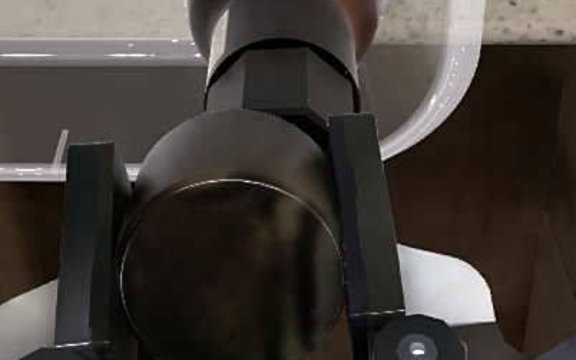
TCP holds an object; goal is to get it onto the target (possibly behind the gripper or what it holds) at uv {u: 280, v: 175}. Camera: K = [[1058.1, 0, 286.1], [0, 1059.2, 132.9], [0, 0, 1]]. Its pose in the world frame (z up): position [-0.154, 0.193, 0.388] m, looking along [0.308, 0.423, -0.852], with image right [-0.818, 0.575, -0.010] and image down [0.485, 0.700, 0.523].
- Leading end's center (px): (236, 207)
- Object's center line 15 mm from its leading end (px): (234, 250)
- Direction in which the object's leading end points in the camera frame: [-0.02, -0.37, 0.93]
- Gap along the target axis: 12 mm
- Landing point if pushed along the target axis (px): (240, 164)
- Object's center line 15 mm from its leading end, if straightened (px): (231, 265)

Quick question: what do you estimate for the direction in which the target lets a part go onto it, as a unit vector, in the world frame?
[0.00, 0.00, -1.00]

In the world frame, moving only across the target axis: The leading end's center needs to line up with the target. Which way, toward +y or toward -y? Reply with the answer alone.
+y

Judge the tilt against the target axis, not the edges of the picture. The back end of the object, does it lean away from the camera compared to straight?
No

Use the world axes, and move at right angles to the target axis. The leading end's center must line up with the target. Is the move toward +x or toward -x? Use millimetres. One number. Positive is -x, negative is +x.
4

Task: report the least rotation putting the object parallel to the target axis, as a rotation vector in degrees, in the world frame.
[-7, 7, 0]

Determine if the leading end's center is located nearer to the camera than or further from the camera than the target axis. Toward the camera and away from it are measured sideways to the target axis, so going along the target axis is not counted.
Nearer

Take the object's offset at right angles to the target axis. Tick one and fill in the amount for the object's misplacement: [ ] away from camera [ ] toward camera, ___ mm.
Toward camera, 2 mm
